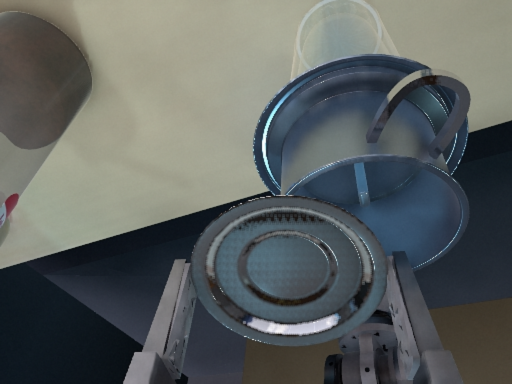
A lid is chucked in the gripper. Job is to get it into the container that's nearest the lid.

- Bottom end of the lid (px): (287, 267)
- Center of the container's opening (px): (366, 228)
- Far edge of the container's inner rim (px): (364, 277)
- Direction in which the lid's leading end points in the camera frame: [0.09, -0.49, 0.87]
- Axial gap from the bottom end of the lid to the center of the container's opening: 9.0 mm
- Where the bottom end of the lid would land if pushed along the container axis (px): (287, 248)
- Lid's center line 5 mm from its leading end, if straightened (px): (286, 278)
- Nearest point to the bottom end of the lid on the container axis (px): (369, 247)
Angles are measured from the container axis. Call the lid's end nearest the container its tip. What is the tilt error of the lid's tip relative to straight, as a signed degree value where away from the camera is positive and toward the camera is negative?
+14°
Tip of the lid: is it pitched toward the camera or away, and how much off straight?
Away, 14°
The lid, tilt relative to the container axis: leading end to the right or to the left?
Left
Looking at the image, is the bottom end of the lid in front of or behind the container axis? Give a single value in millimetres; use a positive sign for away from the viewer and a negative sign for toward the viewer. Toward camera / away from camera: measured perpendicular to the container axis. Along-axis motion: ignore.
11.1
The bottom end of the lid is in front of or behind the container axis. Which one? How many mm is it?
Behind, 11.1 mm
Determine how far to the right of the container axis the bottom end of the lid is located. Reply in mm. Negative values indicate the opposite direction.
-30.9
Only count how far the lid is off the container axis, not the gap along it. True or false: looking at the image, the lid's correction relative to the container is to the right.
True
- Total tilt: 14 degrees
